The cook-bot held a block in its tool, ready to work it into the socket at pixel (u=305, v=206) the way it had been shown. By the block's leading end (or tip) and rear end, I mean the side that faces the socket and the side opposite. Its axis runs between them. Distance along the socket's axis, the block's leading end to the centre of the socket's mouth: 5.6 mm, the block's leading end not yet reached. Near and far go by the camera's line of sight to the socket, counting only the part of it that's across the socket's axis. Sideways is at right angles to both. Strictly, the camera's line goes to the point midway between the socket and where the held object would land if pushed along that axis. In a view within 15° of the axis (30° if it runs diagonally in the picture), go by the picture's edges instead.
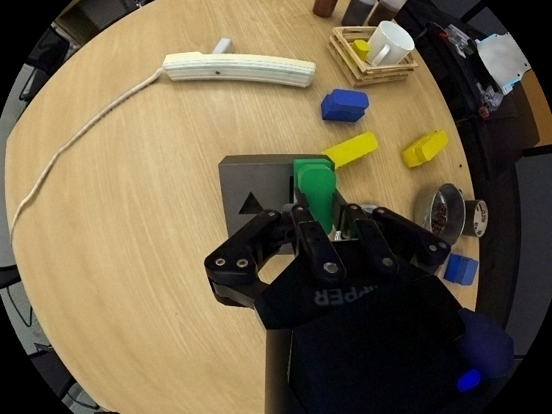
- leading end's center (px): [309, 190]
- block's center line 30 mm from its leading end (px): [315, 201]
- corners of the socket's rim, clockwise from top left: [289, 175], [325, 176], [319, 231], [288, 232]
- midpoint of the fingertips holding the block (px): [314, 196]
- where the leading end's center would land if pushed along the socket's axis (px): [308, 188]

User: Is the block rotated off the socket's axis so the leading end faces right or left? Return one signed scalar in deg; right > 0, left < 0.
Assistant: -2

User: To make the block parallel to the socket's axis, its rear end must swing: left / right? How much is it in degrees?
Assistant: left, 2°

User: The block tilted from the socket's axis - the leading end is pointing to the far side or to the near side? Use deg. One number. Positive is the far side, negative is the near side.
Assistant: 5

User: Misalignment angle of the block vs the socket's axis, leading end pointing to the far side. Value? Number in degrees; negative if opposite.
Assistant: 5

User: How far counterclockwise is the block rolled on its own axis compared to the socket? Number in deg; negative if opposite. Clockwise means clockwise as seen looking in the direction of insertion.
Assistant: 2

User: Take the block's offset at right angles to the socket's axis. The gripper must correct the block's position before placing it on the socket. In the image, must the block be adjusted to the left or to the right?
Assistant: To the left

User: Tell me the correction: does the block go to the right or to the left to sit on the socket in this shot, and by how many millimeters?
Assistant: To the left, 9 millimeters

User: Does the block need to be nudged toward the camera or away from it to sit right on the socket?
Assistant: Away from it
